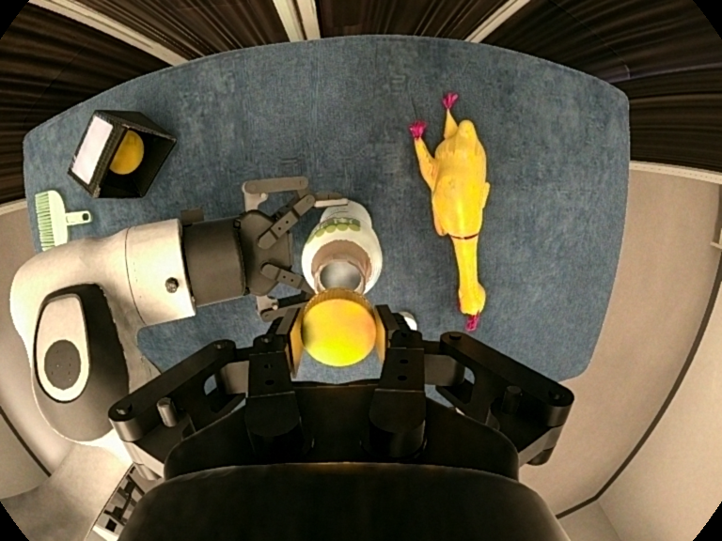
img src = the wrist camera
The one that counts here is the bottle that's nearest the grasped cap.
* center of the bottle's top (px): [339, 284]
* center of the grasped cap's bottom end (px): [338, 320]
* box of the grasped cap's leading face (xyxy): [303, 286, 374, 351]
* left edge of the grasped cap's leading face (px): [303, 319]
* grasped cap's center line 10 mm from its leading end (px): [338, 328]
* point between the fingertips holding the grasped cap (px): [338, 327]
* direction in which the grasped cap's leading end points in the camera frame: [-0.06, -0.27, 0.96]
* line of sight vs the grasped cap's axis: 26°
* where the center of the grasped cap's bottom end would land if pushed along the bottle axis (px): [339, 296]
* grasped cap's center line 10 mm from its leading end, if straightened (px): [338, 329]
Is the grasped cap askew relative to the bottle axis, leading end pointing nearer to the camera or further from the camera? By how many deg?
further, 3°
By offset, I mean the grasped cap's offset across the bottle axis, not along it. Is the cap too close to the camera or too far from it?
Too far
